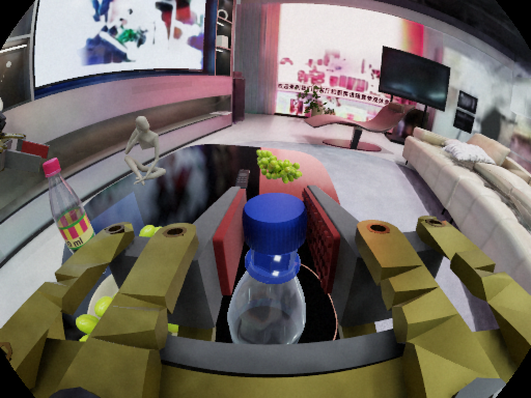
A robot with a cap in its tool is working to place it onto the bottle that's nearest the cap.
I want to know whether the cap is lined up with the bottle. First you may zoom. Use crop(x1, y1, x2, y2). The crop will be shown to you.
crop(210, 190, 320, 300)
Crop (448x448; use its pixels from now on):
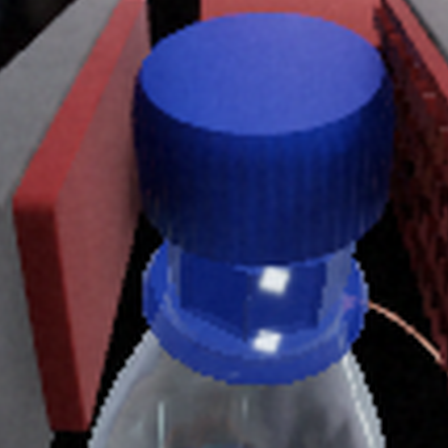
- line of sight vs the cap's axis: 53°

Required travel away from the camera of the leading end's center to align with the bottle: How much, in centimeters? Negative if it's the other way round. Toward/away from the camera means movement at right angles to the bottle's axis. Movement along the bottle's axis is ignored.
0.29

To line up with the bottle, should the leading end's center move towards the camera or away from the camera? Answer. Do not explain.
away

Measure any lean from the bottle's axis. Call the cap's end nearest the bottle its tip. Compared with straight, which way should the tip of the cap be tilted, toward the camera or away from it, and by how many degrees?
Away from the camera, 3°
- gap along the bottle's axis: 0.62 cm
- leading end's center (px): (264, 181)
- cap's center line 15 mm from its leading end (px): (261, 73)
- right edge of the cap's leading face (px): (389, 183)
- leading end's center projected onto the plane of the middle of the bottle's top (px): (260, 219)

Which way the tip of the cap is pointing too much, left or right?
It points too much to the right.
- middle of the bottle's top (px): (263, 204)
